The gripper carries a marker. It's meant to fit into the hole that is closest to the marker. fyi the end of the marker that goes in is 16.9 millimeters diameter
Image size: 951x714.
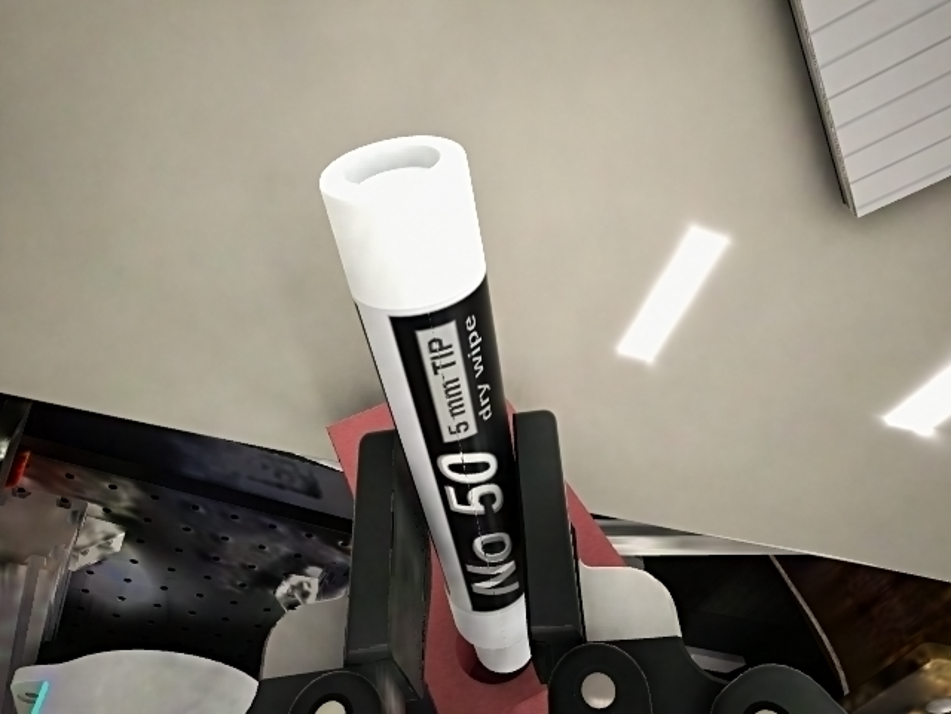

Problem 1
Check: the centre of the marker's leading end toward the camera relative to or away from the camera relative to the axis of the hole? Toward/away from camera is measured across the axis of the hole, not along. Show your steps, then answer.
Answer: Leading end at (505, 645), hole at (495, 643)
Gap along the axis ≈ 10.5 mm
Pushed straight in, it lands at (511, 669)
Its miss has a component of 28.9 px toward the camera
Scale that way ≈ 4.37 px/mm
Offset = 28.9 / 4.37 = 6.6 mm
=> toward

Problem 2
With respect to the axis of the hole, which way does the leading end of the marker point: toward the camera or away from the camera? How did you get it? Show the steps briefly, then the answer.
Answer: Leading end at (505, 645)
50 mm back along its center line: (465, 477)
If it were straight, that would be at (466, 492)
The difference has a component of 15.7 px away from the camera
At about 4.72 px/mm, that's 15.7 / 4.72 = 3.3 mm
Its back end leans asin(3.3 / 50) = 4° that way, so its leading end points toward the camera
=> toward

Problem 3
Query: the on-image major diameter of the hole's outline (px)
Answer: 82

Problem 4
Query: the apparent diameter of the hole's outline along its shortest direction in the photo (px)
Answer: 76

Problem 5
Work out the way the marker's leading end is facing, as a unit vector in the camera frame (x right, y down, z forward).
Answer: [0.15, 0.79, 0.59]

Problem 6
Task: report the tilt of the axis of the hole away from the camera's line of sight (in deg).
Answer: 28

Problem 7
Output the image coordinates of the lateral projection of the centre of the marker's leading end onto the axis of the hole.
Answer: (488, 619)
